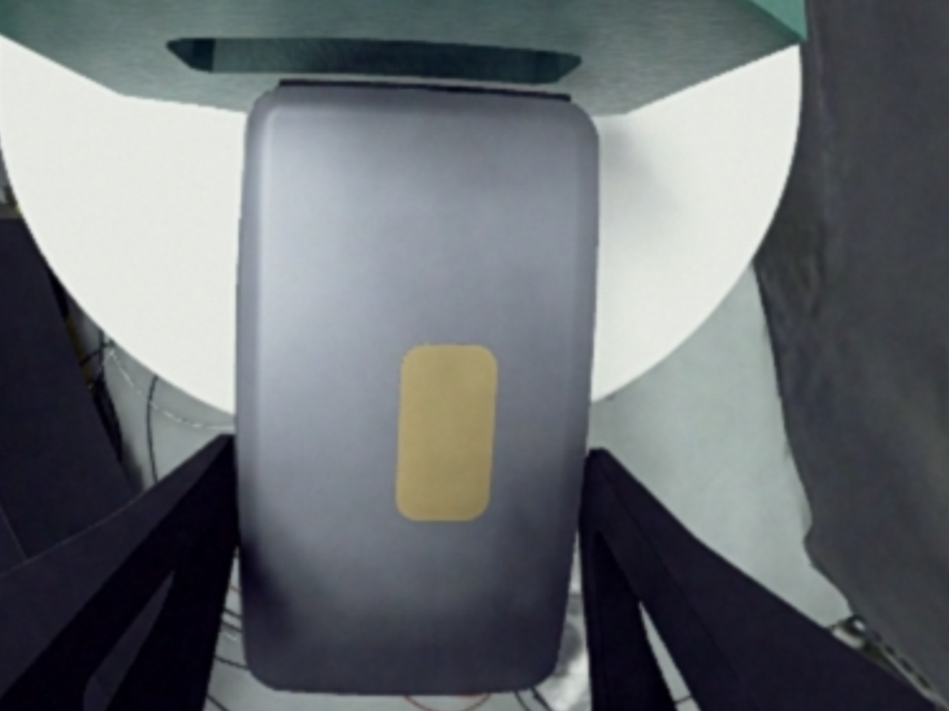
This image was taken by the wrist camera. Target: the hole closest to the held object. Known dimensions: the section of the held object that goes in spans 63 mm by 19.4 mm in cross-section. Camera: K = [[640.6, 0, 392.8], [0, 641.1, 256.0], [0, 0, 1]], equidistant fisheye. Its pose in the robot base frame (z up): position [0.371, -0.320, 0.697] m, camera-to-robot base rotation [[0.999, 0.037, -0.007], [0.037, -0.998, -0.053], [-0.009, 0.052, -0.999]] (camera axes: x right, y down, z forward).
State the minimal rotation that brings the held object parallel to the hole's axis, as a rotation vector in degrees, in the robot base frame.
[4, 0, 0]

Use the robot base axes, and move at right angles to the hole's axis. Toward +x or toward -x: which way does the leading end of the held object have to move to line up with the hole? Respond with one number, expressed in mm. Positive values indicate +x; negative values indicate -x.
-9.0

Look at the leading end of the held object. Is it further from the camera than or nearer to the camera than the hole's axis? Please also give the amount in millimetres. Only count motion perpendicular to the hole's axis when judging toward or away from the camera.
Further, 10.1 mm

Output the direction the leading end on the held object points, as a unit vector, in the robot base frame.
[0.00, 1.00, -0.06]

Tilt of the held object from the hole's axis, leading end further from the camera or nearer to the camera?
Further

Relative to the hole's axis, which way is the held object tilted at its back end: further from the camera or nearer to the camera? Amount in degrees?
Nearer, 4°

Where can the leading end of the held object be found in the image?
(424, 93)

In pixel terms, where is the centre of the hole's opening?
(373, 59)

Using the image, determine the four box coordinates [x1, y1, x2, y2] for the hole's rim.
[155, 39, 592, 86]

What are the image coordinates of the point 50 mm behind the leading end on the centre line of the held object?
(414, 368)

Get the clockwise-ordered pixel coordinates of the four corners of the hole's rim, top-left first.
(155, 39), (592, 55), (550, 86), (196, 73)

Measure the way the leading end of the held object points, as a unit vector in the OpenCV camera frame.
[0.04, -1.00, 0.01]

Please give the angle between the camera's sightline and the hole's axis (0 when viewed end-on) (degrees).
75°

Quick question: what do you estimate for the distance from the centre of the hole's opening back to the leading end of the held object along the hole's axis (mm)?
3.5 mm

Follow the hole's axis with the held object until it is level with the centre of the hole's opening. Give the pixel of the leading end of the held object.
(424, 74)

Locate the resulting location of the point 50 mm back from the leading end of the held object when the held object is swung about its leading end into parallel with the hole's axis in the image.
(414, 364)
